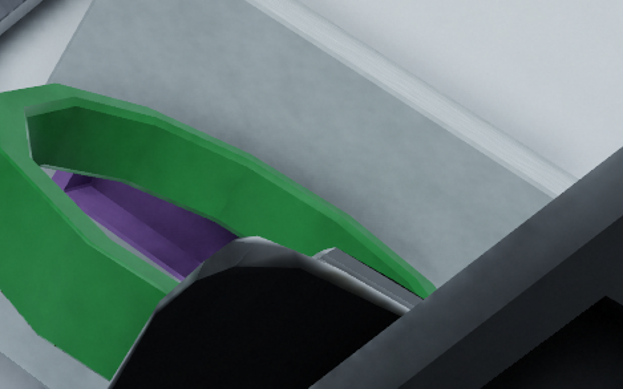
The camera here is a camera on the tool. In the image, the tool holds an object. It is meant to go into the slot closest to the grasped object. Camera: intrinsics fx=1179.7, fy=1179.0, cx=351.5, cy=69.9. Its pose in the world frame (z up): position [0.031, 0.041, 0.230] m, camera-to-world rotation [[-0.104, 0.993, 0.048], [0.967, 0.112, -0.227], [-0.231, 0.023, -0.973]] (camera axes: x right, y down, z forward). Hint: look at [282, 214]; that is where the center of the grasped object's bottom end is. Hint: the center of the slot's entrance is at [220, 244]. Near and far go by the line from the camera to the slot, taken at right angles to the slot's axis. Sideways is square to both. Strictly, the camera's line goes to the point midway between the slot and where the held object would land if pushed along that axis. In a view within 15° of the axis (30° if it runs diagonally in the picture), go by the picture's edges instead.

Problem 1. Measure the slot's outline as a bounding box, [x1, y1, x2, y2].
[62, 110, 388, 384]
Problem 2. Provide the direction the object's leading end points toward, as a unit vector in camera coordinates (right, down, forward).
[0.15, -0.06, 0.99]
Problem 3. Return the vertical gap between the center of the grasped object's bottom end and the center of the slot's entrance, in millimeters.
7.2
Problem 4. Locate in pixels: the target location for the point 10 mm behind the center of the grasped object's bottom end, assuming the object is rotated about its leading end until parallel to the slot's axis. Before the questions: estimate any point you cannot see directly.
[264, 223]
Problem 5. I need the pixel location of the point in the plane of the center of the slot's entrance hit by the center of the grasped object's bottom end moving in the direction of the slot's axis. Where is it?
[294, 208]
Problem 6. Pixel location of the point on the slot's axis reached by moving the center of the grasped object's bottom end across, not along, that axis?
[205, 251]
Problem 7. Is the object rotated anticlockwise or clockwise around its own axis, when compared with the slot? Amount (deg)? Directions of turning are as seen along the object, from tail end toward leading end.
1° anticlockwise
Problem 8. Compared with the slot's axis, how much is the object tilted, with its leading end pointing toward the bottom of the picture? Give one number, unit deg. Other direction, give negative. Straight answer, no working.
-4
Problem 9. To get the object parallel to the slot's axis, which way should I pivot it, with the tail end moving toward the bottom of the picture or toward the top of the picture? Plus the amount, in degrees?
4° up
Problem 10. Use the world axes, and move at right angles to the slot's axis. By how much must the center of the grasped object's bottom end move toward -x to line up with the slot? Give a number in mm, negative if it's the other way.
-8.2
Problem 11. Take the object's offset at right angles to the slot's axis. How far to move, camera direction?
15.1 mm away from the camera.
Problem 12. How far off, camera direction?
15.1 mm too close to the camera.
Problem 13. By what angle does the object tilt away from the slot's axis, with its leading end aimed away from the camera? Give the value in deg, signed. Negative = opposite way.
3
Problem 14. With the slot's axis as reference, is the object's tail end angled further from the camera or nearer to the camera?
Nearer
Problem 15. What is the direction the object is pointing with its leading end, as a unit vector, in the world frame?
[-0.03, -0.09, -1.00]
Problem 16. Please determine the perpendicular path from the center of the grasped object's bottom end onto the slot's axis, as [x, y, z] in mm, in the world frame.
[8.2, -12.7, 0.0]
